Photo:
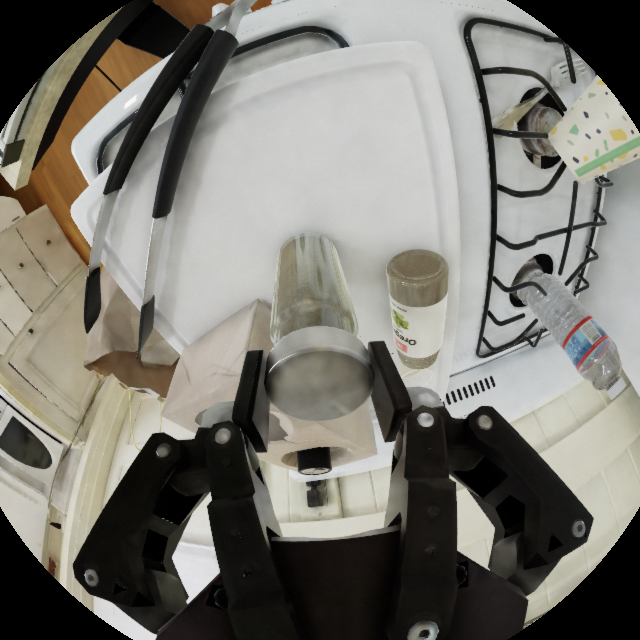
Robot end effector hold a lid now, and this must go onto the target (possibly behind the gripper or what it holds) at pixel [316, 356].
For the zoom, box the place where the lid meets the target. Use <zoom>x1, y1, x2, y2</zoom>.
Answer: <zoom>250, 290, 400, 440</zoom>
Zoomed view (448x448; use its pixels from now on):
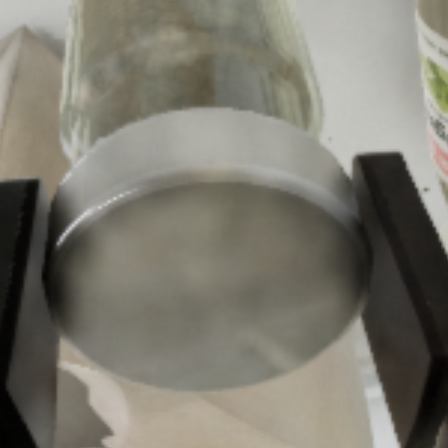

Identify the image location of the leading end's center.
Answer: [203, 234]

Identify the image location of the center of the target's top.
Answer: [199, 199]

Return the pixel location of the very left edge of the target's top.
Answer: [69, 211]

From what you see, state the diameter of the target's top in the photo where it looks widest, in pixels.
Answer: 259 px

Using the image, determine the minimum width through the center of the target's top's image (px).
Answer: 166 px

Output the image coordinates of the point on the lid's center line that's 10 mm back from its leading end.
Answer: [208, 285]

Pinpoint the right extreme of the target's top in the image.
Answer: [328, 186]

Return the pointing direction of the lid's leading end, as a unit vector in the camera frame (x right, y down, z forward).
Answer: [-0.07, -0.54, 0.84]

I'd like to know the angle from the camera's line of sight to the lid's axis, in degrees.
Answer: 44 degrees

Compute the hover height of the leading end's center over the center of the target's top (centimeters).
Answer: 0.7 cm

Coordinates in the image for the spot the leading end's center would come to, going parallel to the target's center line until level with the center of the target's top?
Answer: [200, 200]

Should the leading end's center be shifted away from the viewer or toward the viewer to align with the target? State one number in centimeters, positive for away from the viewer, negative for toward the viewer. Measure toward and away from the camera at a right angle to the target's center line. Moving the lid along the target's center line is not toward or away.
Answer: 0.0

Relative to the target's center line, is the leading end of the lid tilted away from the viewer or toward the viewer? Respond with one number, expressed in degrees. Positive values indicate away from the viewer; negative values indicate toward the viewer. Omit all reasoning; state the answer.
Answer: +9

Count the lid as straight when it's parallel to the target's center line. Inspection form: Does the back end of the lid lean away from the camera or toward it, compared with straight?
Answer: The back end leans 9° toward the camera.

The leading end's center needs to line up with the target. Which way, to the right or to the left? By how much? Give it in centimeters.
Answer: 0.0 cm
